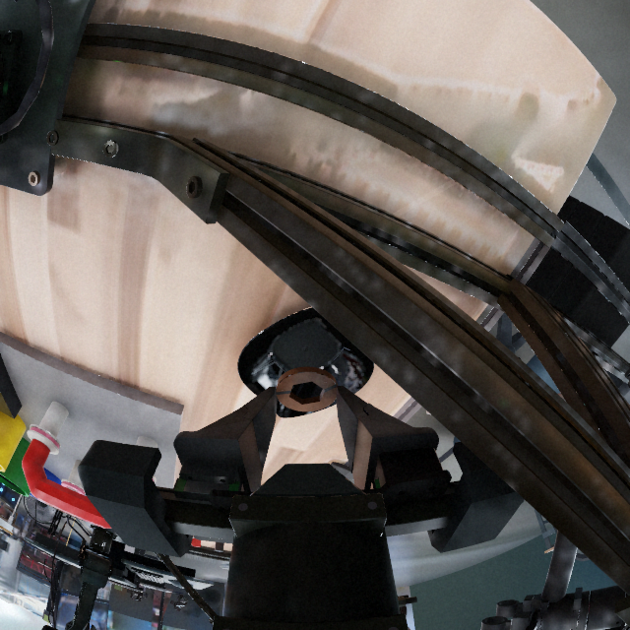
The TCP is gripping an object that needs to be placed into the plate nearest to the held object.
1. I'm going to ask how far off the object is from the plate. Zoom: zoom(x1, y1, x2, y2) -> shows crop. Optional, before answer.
zoom(220, 200, 450, 430)
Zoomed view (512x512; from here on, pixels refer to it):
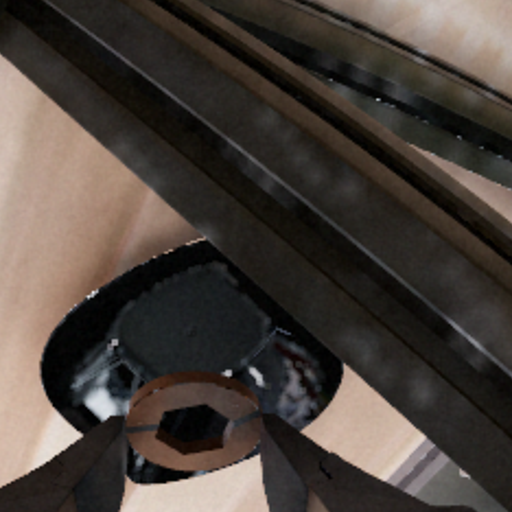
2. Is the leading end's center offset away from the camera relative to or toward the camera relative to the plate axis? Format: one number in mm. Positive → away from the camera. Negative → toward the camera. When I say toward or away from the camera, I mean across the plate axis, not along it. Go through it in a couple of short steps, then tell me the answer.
Leading end at (194, 417), plate at (191, 379)
Gap along the axis ≈ 21.8 mm
Pushed straight in, it lands at (193, 361)
Its miss has a component of 18.5 px toward the camera
Scale that way ≈ 2.37 px/mm
Offset = 18.5 / 2.37 = 7.8 mm
=> -7.8
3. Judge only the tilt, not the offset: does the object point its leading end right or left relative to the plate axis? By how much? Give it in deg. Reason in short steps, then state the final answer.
Leading end at (194, 417)
10 mm back along its center line: (194, 446)
If it were straight, that would be at (194, 446)
The difference has a component of 0.2 px right
At about 3.84 px/mm, that's 0.2 / 3.84 = 0.1 mm
Its tail end leans asin(0.1 / 10) = 1° that way, so its leading end points left
=> 1° left
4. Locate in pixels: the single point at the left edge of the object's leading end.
(125, 417)
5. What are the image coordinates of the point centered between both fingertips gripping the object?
(194, 423)
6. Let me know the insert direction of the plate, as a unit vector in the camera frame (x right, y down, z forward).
[-0.03, -0.59, 0.81]
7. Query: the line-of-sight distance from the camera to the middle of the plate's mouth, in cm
21.3 cm
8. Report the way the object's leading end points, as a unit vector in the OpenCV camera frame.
[-0.03, -0.59, 0.81]
